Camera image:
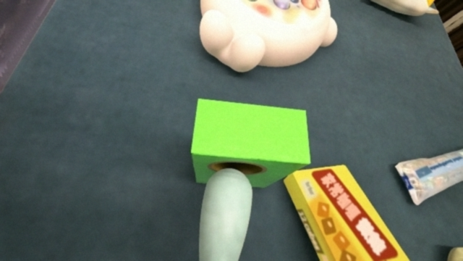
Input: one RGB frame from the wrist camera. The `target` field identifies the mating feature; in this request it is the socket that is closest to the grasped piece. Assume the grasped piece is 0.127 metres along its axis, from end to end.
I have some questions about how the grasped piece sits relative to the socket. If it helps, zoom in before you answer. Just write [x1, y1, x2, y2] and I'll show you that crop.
[140, 101, 300, 261]
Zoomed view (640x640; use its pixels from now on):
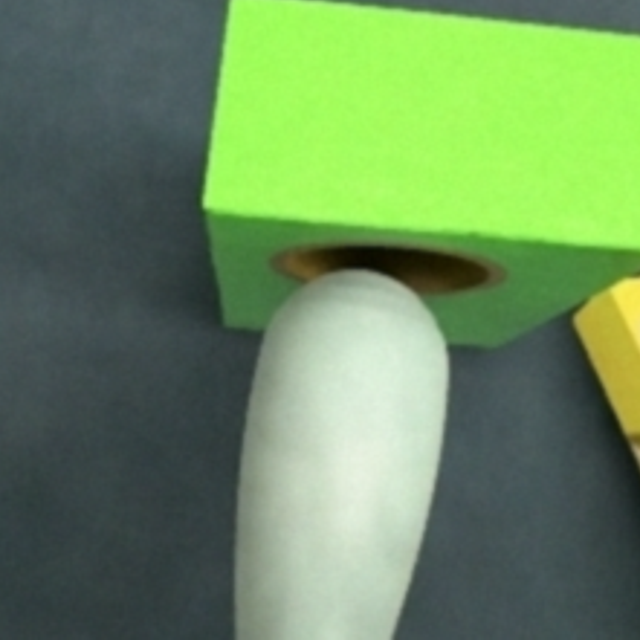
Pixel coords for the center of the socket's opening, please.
[387, 271]
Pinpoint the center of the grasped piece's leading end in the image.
[367, 275]
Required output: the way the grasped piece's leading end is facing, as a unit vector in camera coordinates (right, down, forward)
[0.15, -0.85, 0.51]
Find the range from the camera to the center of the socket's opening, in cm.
15.4 cm
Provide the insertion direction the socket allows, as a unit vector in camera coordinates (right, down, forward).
[0.05, -0.92, 0.39]
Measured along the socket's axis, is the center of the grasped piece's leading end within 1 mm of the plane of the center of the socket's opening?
yes
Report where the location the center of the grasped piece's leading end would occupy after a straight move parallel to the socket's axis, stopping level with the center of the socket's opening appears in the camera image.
[368, 271]
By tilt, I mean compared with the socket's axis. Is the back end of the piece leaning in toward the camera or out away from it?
toward
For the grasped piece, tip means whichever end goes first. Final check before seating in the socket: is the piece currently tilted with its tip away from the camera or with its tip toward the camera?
It is tilted with its tip 8.0° away from the camera.
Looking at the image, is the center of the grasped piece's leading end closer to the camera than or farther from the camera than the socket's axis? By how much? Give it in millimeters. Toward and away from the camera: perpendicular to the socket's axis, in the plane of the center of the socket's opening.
Unclear from this view: somewhere between 2 mm closer and 8 mm farther. A closer look or another angle would help.
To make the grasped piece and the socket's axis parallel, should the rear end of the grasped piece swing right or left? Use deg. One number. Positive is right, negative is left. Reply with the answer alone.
5.5
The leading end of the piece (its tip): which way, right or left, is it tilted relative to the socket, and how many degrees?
Right, 5.5°
